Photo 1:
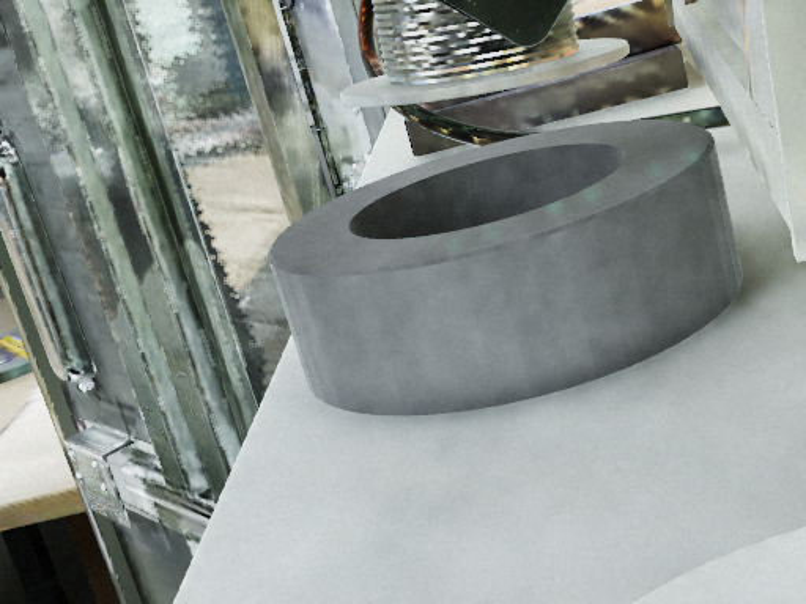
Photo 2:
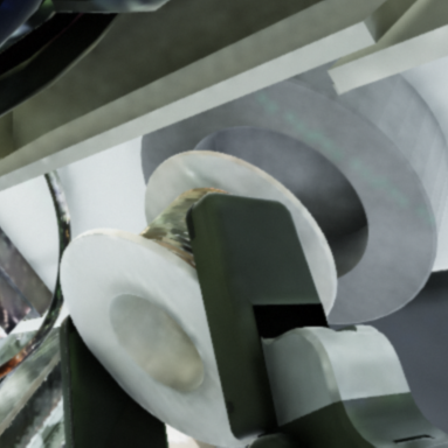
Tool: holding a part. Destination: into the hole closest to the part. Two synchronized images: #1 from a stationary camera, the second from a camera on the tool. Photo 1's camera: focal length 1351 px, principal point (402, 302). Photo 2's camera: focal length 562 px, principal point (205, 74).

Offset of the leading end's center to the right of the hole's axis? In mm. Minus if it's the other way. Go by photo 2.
-3.1
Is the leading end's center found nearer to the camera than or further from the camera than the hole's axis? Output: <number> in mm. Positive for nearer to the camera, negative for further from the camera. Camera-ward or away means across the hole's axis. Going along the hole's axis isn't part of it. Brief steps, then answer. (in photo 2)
Photo 2: leading end at (234, 244), hole at (270, 208)
Photo 1: leading end at (484, 77), hole at (485, 188)
Let g be the gap along the axis, d the offset away from photo 2's camera, and s the offset to the right in photo 2
s ≈ -3.1 mm
In photo 2 it looks 11.5 mm out along the axis: 0.74 g + 0.68 d + 0.01 s = 11.5
In photo 1 it looks 19.0 mm out along the axis: 0.98 g + 0.19 d - 0.1 s = 19.0
Solving: g = 20.0 mm, d = -4.8 mm
Final answer: 4.8
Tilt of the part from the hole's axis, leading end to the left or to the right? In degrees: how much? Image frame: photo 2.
6° right
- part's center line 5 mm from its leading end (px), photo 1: (479, 48)
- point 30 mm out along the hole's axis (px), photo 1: (442, 28)
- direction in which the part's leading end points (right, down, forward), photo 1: [0.18, 0.95, 0.25]
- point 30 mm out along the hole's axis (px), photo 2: (220, 293)
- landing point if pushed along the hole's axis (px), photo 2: (266, 191)
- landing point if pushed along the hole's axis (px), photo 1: (512, 184)
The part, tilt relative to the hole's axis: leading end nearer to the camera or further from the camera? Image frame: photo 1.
nearer
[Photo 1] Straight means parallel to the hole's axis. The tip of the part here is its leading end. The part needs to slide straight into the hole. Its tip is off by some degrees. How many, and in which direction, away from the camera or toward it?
2 degrees, toward the camera.
